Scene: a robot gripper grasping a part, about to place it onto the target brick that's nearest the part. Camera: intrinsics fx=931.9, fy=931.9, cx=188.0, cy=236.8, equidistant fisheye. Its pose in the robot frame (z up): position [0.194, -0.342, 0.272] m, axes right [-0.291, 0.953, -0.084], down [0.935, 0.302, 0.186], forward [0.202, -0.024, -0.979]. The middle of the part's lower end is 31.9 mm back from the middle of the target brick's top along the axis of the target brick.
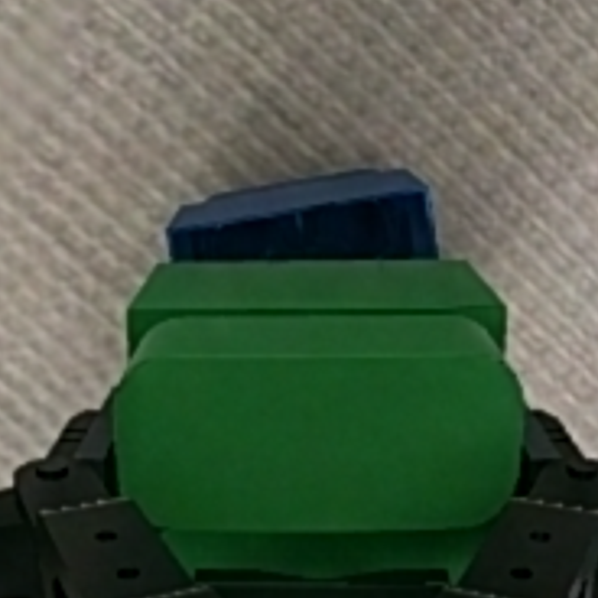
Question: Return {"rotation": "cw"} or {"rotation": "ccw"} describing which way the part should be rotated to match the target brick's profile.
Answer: {"rotation": "ccw"}
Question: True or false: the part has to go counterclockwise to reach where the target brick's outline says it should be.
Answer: True.
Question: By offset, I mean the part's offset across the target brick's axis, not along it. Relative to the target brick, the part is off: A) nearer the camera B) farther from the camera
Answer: B
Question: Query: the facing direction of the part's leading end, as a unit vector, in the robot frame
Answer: [-0.01, 0.02, -1.00]
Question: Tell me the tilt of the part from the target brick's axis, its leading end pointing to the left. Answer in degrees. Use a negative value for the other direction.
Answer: -1
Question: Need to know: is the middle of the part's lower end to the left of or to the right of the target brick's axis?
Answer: left
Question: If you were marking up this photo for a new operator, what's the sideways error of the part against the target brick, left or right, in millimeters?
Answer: Left, 3 mm
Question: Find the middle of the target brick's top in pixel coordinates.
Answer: x=317, y=334
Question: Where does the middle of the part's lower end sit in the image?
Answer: x=311, y=407
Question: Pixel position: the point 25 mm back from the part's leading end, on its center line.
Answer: x=314, y=456
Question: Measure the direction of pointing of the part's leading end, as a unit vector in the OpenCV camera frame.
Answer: [0.11, -0.19, 0.98]
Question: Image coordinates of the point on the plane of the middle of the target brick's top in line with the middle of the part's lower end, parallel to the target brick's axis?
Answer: x=306, y=359
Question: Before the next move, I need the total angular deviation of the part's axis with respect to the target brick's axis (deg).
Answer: 1°
